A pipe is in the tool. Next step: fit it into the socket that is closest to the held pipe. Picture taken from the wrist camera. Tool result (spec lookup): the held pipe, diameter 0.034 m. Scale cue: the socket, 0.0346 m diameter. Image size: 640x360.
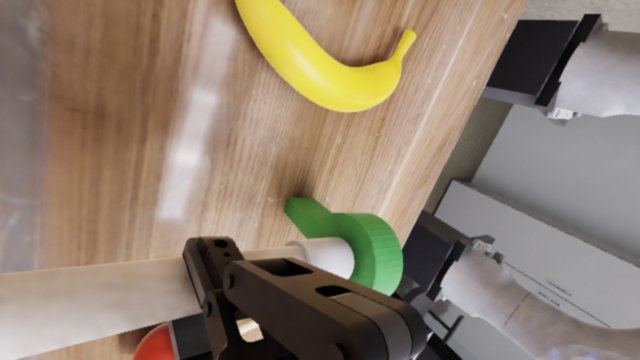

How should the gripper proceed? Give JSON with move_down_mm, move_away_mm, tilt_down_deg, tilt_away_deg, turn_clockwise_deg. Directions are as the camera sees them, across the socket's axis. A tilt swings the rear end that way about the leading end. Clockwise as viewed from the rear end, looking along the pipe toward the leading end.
{"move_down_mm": 0.4, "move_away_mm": 4.6, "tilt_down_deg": -1, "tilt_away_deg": 6, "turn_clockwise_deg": 0}
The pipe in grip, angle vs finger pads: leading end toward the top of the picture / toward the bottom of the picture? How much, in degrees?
0°
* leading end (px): (336,259)
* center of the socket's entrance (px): (338,259)
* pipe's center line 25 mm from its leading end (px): (313,263)
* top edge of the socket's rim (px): (334,237)
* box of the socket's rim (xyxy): [323, 237, 354, 282]
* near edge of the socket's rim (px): (353,257)
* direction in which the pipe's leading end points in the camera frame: [0.68, 0.10, 0.72]
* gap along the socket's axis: 5.8 mm
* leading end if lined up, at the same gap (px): (332,260)
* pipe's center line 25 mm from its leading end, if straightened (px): (311,263)
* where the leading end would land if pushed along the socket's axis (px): (341,258)
